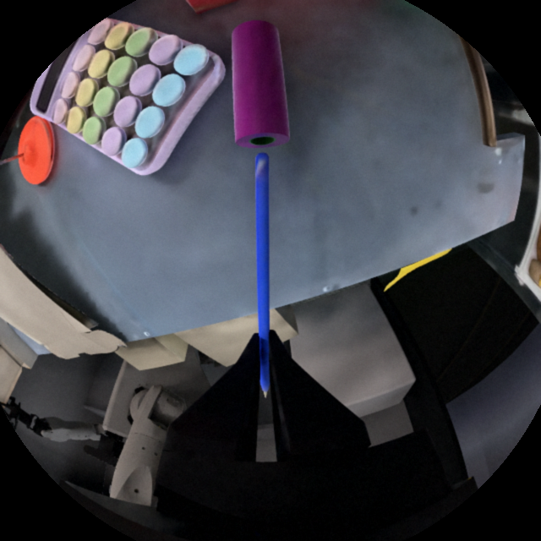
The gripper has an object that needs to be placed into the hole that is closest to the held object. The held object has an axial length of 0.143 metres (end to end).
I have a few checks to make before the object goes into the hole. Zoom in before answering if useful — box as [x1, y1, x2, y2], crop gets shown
[210, 130, 310, 230]
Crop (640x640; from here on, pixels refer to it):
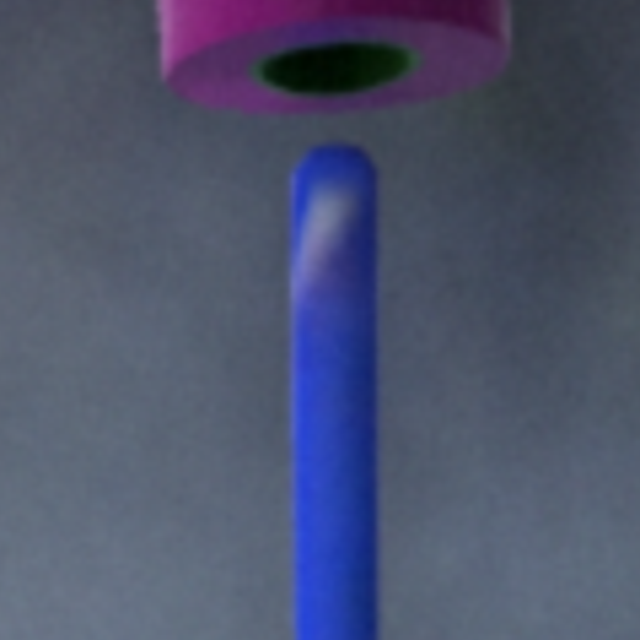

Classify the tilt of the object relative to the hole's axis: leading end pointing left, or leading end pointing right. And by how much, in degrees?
3.6 degrees right

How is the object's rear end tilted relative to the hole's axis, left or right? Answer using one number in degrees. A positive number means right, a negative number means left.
-3.6

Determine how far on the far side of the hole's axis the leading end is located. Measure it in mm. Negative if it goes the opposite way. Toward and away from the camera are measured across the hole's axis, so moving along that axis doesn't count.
10
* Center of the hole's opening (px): (337, 70)
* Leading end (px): (335, 146)
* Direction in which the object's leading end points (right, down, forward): [0.00, -0.95, -0.31]
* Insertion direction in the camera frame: [-0.06, -0.94, -0.33]
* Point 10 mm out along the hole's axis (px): (348, 225)
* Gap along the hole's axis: 3 mm
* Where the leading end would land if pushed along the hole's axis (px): (332, 110)
